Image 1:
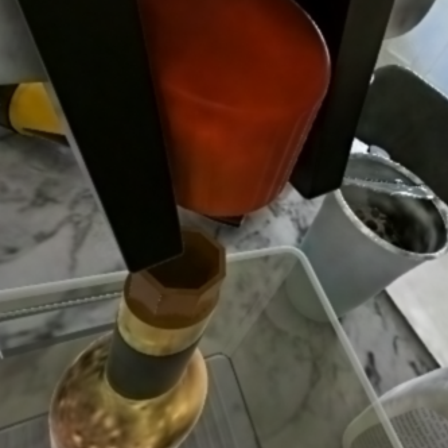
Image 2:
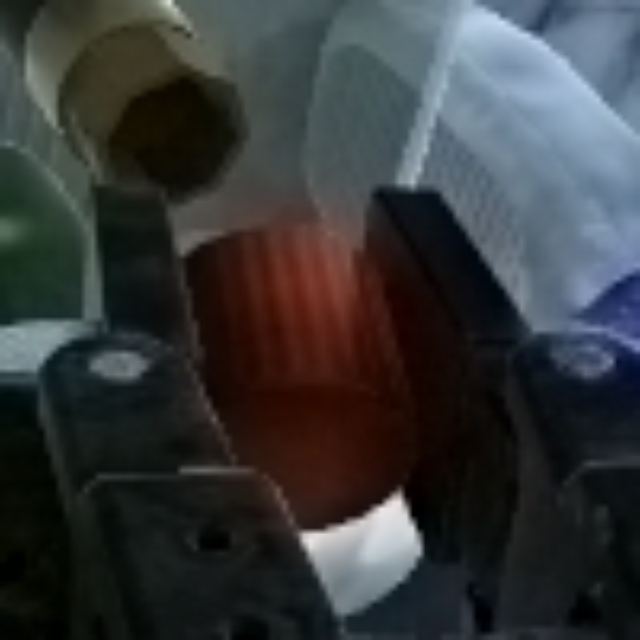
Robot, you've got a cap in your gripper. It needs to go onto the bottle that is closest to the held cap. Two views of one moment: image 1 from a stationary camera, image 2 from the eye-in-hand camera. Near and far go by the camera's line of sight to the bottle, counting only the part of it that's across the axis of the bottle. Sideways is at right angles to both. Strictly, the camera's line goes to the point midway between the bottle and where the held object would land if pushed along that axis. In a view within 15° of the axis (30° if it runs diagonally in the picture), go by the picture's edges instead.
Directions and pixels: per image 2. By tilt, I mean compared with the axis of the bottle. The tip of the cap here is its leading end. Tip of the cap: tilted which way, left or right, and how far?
17° to the right
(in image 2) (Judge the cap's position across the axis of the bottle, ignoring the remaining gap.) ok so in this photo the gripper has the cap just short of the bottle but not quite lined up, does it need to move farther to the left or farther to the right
farther to the right
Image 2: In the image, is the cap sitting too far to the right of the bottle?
No
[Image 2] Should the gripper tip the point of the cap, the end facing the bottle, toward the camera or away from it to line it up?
Away from it
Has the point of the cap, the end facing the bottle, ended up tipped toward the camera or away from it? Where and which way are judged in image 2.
Toward the camera
